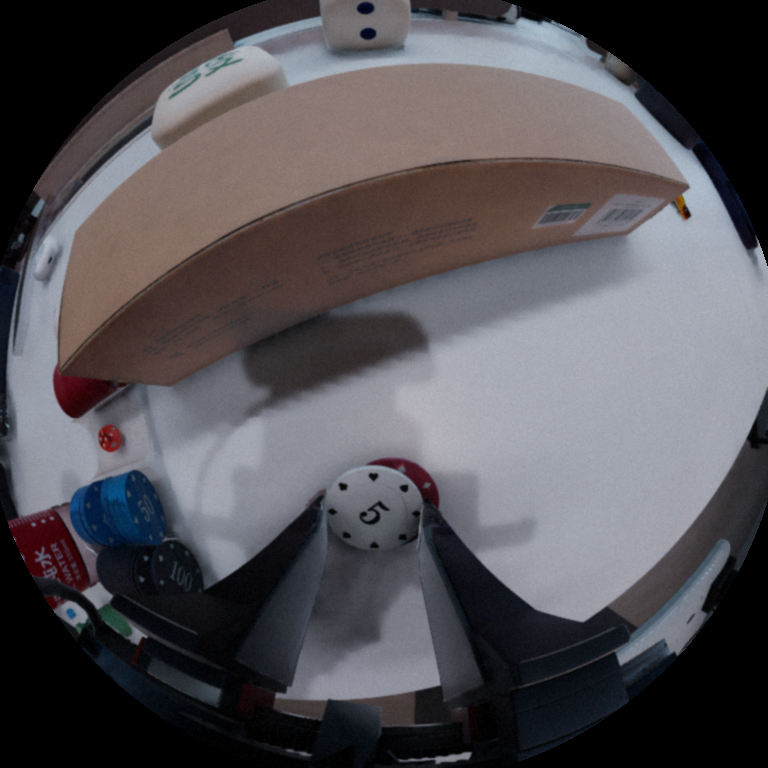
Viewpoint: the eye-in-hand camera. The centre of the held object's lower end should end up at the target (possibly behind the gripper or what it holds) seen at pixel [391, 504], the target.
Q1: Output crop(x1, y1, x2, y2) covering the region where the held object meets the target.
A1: crop(240, 410, 440, 610)
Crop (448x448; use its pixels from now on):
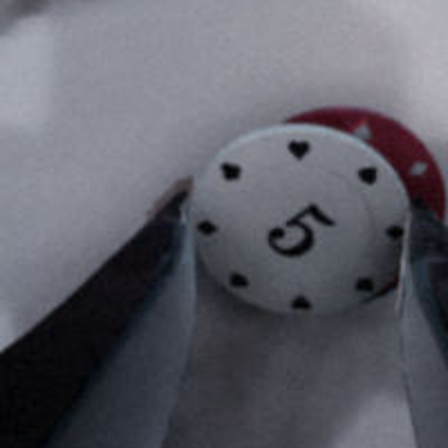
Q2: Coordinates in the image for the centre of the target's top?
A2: (340, 211)
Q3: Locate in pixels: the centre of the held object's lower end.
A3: (300, 222)
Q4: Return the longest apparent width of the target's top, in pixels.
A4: 215 px
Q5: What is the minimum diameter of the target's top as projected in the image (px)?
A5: 191 px
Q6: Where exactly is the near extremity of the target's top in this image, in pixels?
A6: (342, 108)
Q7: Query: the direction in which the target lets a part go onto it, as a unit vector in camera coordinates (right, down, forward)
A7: [0.00, 0.04, 1.00]
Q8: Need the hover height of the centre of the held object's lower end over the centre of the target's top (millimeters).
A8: 3 mm
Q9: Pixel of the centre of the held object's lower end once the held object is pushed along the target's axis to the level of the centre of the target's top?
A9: (300, 216)
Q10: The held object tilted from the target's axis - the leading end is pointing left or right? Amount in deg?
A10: right, 1 degree
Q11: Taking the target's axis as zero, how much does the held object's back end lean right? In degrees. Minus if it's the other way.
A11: -1
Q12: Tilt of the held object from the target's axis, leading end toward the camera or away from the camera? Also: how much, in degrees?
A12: toward, 7 degrees
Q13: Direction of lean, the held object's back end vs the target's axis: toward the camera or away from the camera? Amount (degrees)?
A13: away, 7 degrees
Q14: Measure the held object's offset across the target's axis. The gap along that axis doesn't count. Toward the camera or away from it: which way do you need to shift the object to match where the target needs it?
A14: Toward
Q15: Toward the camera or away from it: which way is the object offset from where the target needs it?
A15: Away
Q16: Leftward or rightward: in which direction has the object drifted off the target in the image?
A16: Leftward
